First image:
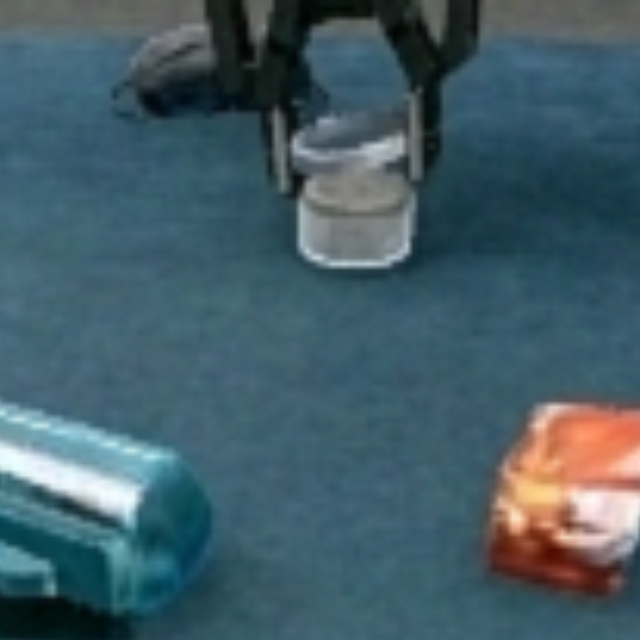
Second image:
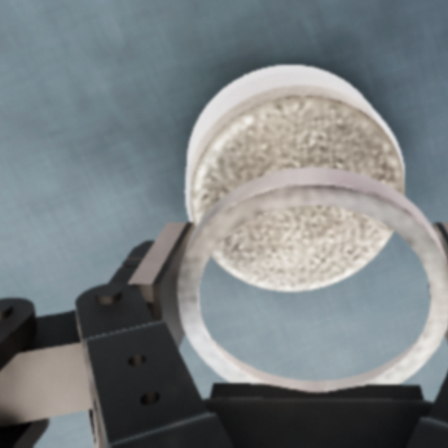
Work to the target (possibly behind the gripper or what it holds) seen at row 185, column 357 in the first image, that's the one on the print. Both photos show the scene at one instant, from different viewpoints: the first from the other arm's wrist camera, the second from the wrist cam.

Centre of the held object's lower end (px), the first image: (352, 151)
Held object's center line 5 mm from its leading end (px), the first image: (351, 139)
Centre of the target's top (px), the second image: (300, 202)
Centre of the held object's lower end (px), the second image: (313, 285)
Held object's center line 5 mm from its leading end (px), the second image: (313, 298)
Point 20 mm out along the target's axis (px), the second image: (313, 242)
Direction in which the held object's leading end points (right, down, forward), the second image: [0.03, -0.41, 0.91]
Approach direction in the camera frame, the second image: [-0.13, -0.37, 0.92]
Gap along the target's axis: 18 mm
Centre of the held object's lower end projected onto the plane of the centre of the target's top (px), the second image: (301, 245)
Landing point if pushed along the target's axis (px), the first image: (351, 194)
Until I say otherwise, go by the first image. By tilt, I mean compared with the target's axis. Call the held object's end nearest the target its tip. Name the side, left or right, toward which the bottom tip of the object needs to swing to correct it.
left
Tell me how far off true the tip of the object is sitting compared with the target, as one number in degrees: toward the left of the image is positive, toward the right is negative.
-10°
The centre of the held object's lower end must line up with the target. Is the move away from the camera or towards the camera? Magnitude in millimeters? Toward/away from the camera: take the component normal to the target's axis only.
Away, 12 mm
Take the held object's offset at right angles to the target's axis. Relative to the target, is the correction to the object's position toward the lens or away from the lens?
Away from the lens
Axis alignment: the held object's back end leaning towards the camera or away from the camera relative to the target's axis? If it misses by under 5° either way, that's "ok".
ok
